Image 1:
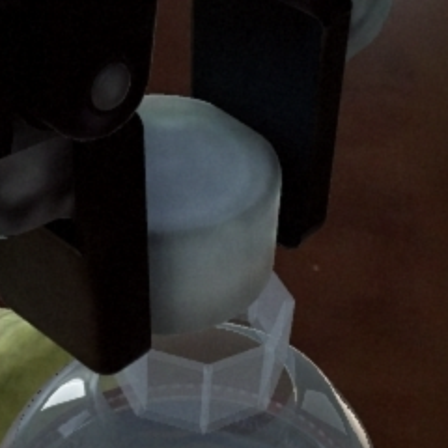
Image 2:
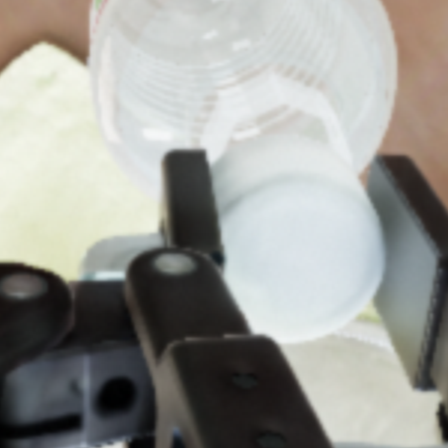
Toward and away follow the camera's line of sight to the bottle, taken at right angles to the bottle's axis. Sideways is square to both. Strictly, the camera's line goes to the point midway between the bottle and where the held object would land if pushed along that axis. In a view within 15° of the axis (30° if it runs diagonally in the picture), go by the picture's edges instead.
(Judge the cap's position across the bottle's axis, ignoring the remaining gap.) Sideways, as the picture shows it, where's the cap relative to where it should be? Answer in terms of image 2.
Too far left
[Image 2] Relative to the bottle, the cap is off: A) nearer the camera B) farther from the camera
B
